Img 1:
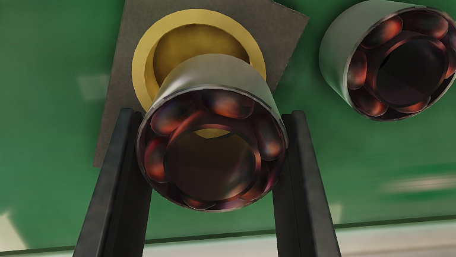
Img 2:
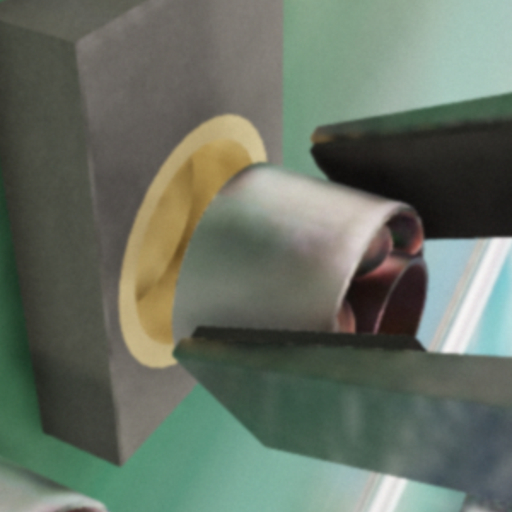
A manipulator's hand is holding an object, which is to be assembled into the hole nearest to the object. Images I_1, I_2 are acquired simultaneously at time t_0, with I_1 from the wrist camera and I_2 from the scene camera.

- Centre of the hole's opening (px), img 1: (199, 81)
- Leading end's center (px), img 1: (215, 110)
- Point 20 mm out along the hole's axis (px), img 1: (196, 98)
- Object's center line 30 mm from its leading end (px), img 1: (213, 153)
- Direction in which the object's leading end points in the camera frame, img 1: [-0.02, -0.48, 0.88]
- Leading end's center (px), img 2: (234, 268)
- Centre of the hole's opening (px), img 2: (200, 241)
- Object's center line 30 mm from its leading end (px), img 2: (366, 313)
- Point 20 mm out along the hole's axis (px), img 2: (280, 270)
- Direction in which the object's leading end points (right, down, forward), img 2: [-0.90, -0.26, 0.35]
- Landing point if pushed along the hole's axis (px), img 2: (175, 247)
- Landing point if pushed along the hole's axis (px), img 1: (215, 97)
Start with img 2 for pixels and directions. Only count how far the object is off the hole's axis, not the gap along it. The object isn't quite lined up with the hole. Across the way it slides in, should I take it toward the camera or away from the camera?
away
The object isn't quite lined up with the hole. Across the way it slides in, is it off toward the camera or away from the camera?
toward
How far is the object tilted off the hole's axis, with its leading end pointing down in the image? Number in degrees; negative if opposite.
0.6
